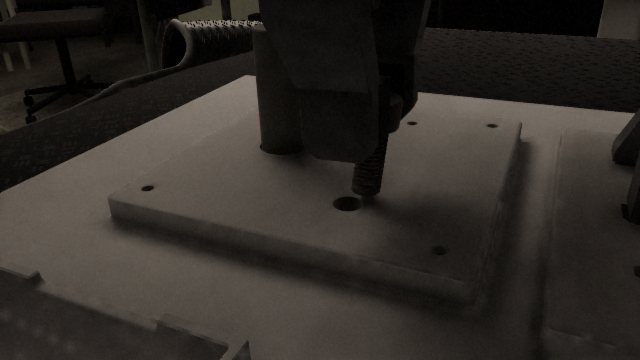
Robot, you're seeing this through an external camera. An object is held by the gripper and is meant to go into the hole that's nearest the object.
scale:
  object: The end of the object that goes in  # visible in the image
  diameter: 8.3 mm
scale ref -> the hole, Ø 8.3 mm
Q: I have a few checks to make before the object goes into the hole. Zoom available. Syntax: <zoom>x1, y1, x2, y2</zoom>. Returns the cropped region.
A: <zoom>320, 130, 430, 240</zoom>
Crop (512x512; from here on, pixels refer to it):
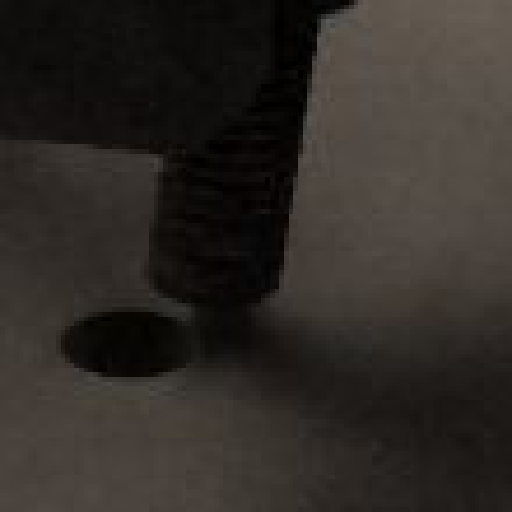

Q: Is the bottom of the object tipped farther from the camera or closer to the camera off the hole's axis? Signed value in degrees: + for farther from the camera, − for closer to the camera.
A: 2

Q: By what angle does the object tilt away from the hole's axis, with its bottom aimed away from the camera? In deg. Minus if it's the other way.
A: 2

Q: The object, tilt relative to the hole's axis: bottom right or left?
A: Left

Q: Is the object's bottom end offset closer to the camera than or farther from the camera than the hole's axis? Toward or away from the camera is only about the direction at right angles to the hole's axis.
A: Farther

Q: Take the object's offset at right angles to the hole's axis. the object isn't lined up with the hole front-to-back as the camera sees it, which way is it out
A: back, away from the camera

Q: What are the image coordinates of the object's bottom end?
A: [212, 278]

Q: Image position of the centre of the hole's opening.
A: [130, 342]

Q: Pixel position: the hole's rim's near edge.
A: [129, 376]

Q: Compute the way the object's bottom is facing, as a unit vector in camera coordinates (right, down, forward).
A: [-0.08, 0.87, 0.49]

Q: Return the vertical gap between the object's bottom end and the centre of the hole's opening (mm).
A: 3.0 mm

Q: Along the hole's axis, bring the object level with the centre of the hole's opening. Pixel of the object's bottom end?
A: [211, 320]

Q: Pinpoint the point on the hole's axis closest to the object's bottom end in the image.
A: [130, 299]

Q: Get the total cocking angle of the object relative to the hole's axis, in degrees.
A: 7°
